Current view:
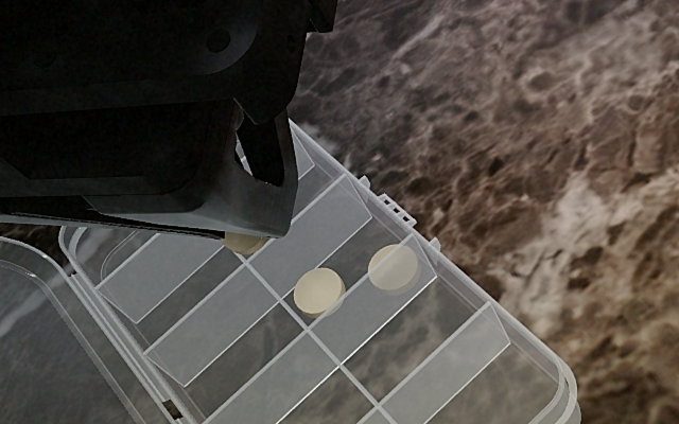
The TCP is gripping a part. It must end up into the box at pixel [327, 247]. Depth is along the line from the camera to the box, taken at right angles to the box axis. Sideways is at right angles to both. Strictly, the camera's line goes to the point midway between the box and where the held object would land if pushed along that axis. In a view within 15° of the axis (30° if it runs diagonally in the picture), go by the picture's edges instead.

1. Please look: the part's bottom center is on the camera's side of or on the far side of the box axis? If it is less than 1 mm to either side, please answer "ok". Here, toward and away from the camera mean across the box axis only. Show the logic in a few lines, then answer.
Bottom at (250, 231), box at (327, 247)
Gap along the axis ≈ 3.8 mm
Pushed straight in, it lands at (257, 239)
Its miss has a component of 49.4 px away from the camera
Scale that way ≈ 3.46 px/mm
Offset = 49.4 / 3.46 = 14.3 mm
=> far side
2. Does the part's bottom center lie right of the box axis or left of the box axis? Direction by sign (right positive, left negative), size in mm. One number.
-11.3
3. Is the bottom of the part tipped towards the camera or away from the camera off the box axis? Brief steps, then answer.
If it were straight, the part would be seen about 41° from end-on
It's seen about 31° from end-on
Its top leans 41 - 31 = 10° towards the camera, so its bottom points away from the camera
=> away
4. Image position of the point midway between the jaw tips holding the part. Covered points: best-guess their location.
(256, 206)
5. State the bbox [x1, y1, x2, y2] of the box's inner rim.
[248, 174, 411, 326]
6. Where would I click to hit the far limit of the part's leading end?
(236, 213)
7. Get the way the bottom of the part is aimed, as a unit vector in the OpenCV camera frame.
[0.36, 0.30, 0.88]
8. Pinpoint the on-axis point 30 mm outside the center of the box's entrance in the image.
(273, 173)
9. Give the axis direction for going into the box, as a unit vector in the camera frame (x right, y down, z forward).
[0.35, 0.52, 0.78]
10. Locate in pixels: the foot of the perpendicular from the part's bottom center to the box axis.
(321, 239)
